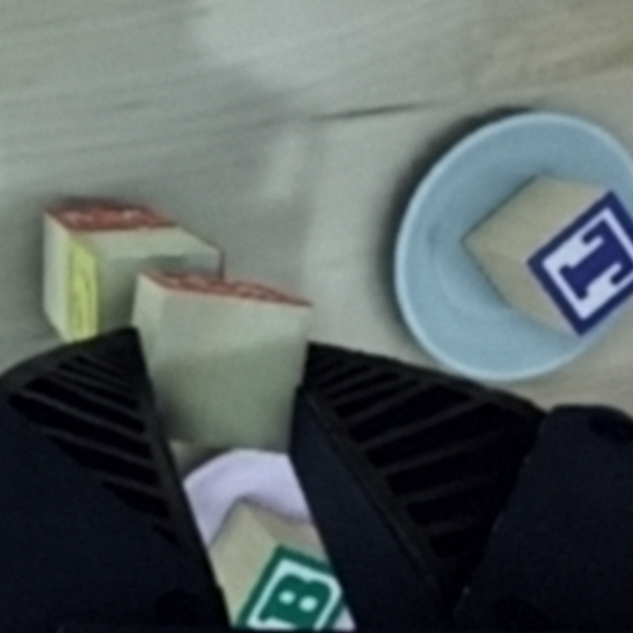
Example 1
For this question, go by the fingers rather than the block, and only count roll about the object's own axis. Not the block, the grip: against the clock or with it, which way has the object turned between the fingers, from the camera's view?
with
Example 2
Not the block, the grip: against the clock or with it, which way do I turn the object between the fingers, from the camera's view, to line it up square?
against
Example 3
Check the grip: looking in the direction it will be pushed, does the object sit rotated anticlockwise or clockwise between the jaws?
It sits rotated clockwise between the jaws.
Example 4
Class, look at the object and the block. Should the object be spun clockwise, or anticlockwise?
anticlockwise
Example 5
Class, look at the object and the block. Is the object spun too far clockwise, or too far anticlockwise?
clockwise
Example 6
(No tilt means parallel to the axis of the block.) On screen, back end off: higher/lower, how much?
Higher, 7°
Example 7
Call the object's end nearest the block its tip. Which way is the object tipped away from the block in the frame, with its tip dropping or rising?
dropping
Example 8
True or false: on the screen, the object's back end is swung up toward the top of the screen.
True
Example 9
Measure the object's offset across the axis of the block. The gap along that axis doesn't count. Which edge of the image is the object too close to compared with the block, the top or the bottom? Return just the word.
bottom
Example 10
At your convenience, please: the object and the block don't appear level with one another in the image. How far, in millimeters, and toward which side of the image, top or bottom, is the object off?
Toward the bottom, 5 mm
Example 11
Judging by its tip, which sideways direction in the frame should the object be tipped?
Left
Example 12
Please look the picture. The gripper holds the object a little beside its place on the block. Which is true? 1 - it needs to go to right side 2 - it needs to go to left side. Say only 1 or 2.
2
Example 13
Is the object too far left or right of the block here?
right
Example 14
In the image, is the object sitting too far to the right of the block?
Yes
